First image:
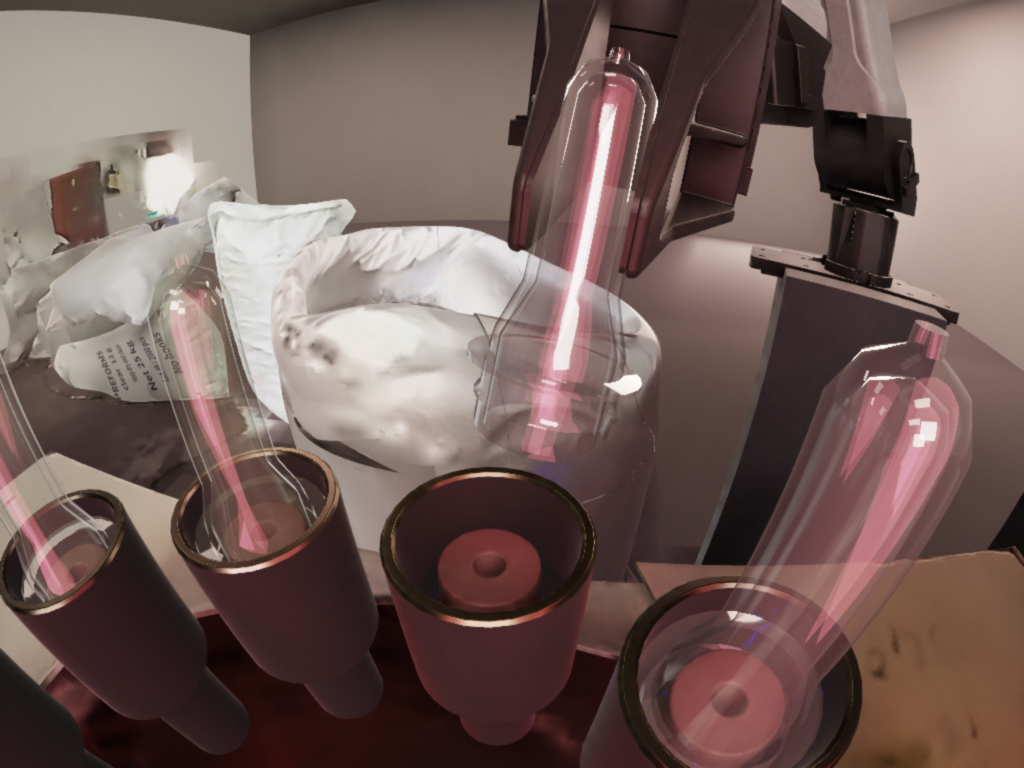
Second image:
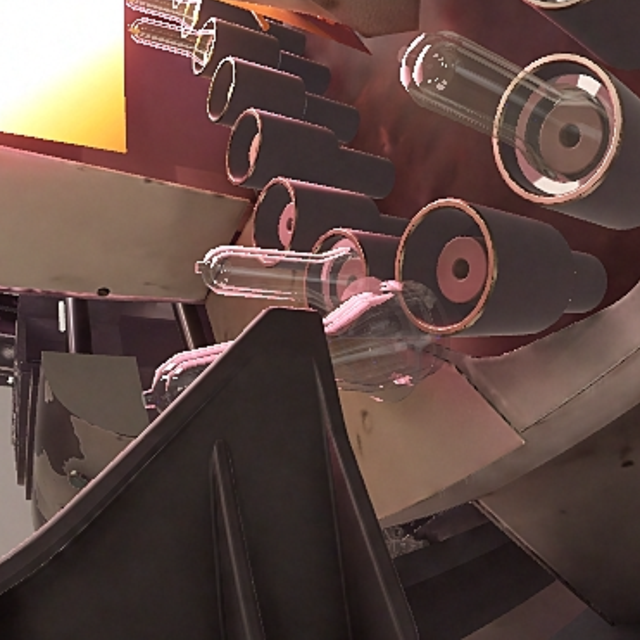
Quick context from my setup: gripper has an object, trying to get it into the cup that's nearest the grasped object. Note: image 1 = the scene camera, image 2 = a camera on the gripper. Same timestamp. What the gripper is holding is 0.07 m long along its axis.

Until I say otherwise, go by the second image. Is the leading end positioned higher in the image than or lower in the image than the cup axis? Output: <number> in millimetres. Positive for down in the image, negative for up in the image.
+16.8
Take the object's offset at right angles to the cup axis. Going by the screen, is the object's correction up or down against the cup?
The correction is up on the screen.
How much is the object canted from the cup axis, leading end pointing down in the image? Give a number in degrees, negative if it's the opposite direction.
-14
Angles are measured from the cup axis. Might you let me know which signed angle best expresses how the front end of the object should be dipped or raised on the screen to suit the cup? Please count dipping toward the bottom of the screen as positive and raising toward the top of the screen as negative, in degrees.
+14°
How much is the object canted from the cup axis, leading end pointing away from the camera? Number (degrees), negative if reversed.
-1
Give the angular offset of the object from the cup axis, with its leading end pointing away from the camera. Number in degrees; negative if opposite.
-1
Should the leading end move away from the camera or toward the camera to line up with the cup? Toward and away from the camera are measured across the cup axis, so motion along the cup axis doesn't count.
away
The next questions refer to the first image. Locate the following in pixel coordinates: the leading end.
[539, 428]
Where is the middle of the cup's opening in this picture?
[487, 532]
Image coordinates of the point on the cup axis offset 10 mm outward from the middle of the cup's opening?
[486, 490]
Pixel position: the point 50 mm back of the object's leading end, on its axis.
[601, 155]
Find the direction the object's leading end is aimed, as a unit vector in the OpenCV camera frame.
[-0.19, 0.92, 0.33]
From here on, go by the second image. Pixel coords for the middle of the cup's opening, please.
[440, 267]
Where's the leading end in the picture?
[415, 328]
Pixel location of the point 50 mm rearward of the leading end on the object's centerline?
[236, 379]
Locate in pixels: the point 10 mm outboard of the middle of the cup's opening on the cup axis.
[415, 264]
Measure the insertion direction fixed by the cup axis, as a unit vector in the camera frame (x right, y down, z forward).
[0.86, 0.13, 0.49]
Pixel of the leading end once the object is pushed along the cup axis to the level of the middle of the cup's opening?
[447, 328]
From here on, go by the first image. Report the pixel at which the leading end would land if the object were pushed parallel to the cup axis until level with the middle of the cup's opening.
[537, 480]
